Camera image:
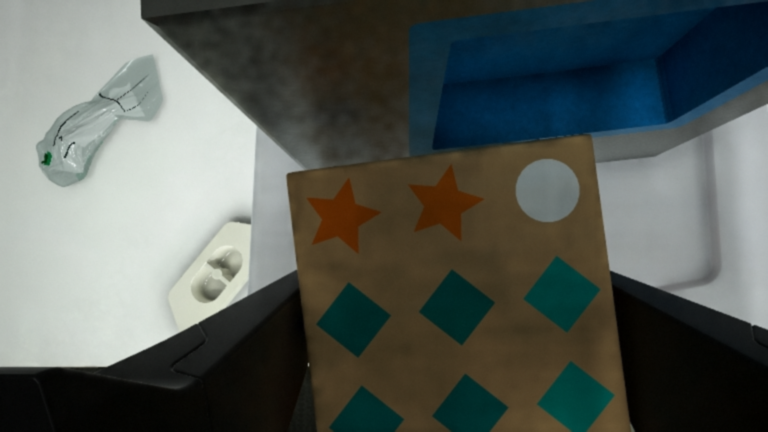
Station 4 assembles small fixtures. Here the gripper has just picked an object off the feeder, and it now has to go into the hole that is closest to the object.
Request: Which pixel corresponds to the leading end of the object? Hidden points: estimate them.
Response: x=428, y=167
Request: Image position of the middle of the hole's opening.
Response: x=591, y=95
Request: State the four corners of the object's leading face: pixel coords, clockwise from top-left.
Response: x=283, y=168, x=594, y=129, x=517, y=167, x=329, y=190
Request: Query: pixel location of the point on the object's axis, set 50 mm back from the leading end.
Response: x=453, y=371
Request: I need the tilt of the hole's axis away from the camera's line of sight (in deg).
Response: 73.3 deg
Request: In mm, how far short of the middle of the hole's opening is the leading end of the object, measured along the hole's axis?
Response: 5.7 mm
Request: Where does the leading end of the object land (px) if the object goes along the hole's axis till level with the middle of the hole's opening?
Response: x=425, y=145
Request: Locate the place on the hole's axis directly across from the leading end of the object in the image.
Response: x=595, y=123
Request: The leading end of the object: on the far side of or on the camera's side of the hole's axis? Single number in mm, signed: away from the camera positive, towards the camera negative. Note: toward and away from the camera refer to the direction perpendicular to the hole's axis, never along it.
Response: 16.7
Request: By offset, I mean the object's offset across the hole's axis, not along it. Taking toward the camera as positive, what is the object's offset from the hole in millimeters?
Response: -16.7 mm
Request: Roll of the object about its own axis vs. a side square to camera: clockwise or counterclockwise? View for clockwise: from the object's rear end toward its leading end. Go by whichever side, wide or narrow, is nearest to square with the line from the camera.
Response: clockwise
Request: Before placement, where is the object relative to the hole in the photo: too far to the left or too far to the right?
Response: It's too far to the left.
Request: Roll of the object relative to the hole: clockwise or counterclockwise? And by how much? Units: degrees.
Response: clockwise, 0.8 deg
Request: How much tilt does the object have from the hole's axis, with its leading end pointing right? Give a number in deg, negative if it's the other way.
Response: 0.4
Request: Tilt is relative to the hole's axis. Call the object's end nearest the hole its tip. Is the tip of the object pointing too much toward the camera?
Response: Yes
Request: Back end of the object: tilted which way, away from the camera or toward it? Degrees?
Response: Away from the camera, 5.6°
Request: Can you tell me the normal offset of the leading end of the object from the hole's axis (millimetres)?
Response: 39.6 mm
